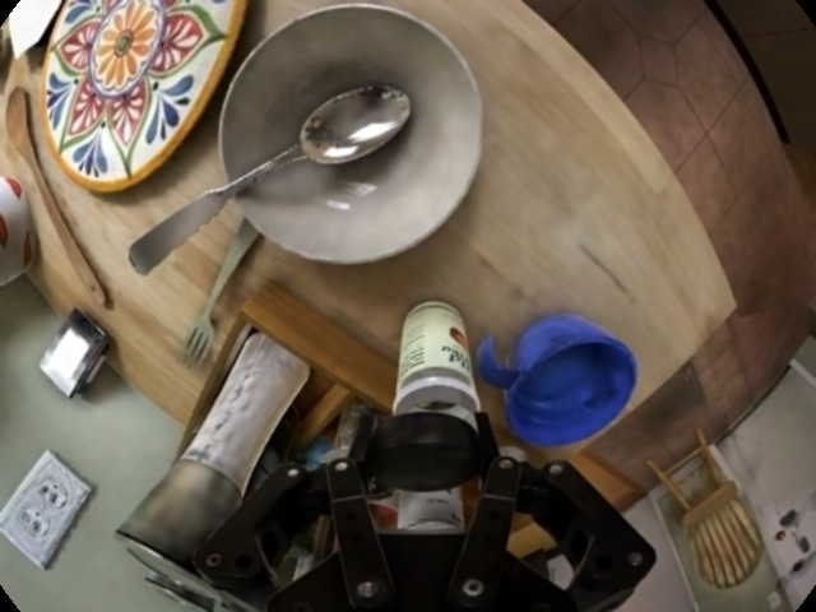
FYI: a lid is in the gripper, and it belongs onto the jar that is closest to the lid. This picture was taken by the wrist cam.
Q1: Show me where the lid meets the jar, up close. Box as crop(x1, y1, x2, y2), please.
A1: crop(320, 350, 550, 580)
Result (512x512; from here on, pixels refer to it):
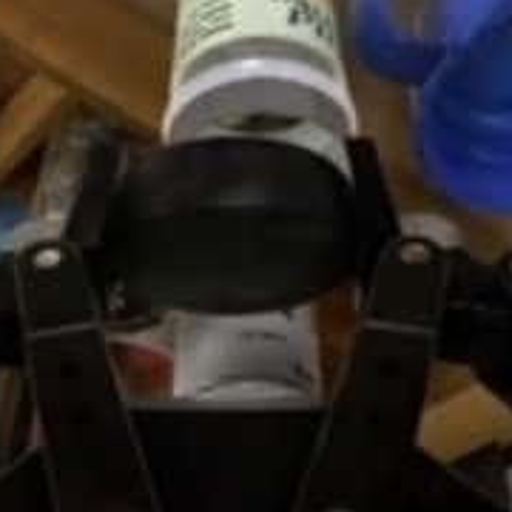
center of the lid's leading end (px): (232, 205)
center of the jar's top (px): (261, 179)
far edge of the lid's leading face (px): (234, 259)
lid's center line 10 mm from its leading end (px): (232, 246)
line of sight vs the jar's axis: 47°
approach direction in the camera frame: [0.04, -0.44, 0.90]

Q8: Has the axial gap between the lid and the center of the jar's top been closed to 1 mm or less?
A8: no
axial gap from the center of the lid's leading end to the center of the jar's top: 13.5 mm
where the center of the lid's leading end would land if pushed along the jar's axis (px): (232, 161)
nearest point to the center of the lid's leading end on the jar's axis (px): (262, 224)

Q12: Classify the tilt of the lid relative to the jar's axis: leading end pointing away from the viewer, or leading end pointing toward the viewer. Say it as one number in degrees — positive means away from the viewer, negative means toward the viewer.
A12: -9

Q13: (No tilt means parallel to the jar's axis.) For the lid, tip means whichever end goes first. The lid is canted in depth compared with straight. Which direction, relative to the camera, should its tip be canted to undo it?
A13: Away from the camera

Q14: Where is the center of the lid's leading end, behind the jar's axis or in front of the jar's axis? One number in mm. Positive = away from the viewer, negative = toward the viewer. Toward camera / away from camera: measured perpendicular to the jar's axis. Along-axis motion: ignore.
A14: -6.5

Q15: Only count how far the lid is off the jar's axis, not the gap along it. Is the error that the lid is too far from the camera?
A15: No

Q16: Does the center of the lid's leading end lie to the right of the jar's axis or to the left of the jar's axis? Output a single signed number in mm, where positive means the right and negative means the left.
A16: -6.4
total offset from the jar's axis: 9.2 mm
